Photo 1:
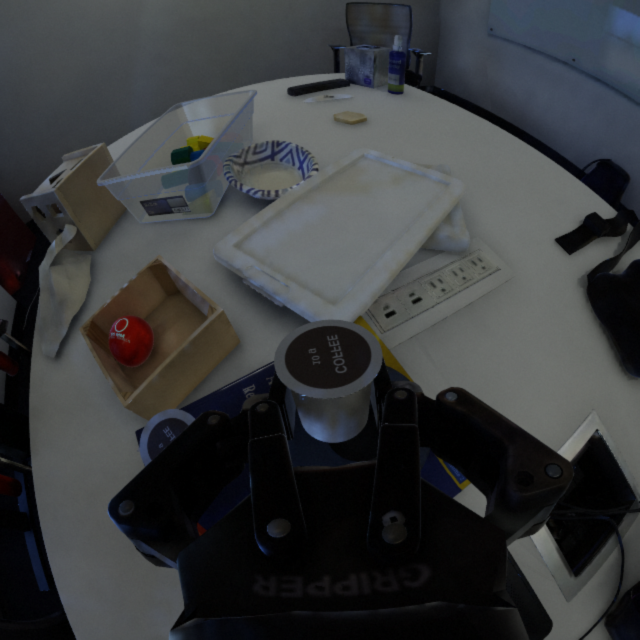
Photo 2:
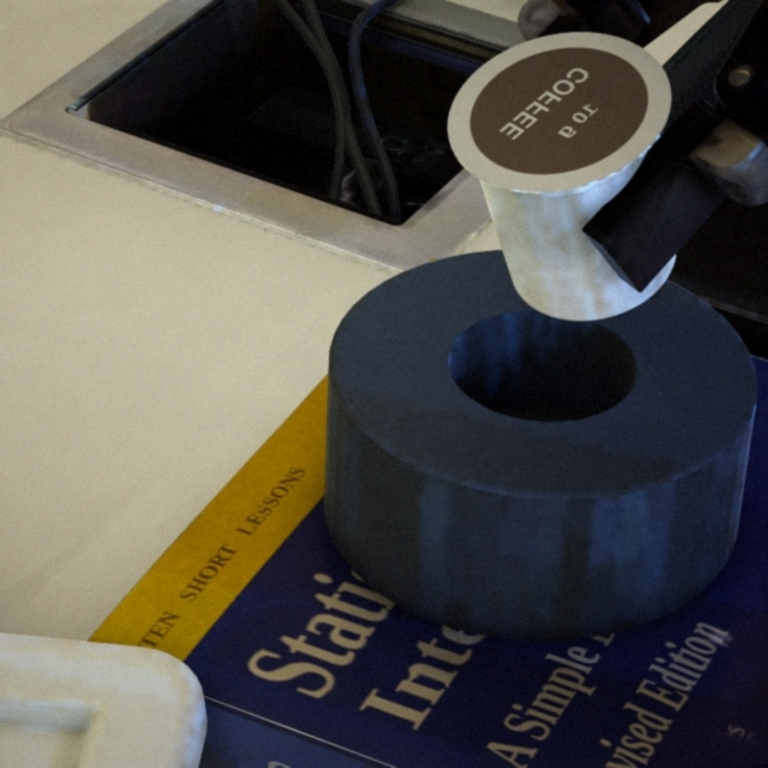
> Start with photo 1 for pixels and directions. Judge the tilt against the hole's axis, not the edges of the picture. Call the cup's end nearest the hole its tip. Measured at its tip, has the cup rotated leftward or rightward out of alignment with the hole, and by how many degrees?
Rightward, 2°
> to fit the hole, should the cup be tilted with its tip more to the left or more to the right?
left
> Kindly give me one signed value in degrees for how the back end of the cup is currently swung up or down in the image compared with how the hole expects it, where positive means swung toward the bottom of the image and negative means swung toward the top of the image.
-19°
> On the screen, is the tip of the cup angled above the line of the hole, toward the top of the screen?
No
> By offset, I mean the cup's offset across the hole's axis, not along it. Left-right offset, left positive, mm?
15.5 mm
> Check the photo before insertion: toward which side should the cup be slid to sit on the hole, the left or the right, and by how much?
The right, 15.5 mm
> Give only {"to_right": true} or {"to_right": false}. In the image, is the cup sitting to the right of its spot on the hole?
{"to_right": false}
